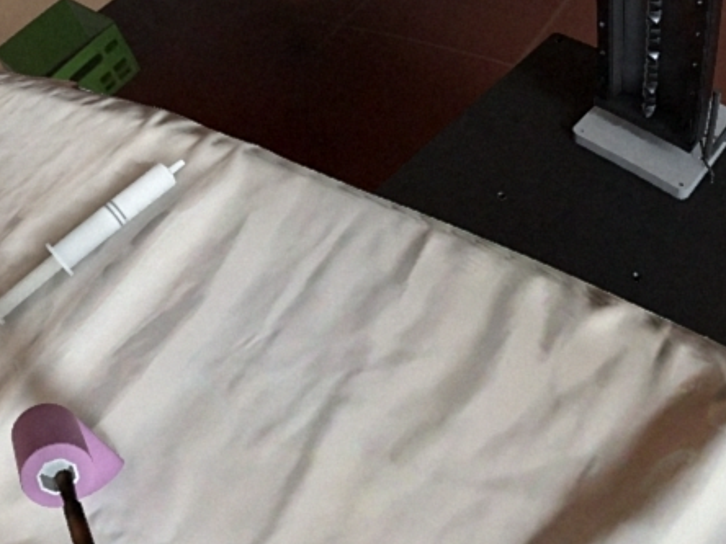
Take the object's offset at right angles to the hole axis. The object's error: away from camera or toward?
Toward the camera.
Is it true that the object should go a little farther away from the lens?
Yes
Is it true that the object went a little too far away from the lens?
No
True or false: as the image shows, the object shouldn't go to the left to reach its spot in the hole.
False
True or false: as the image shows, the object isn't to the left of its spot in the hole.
True
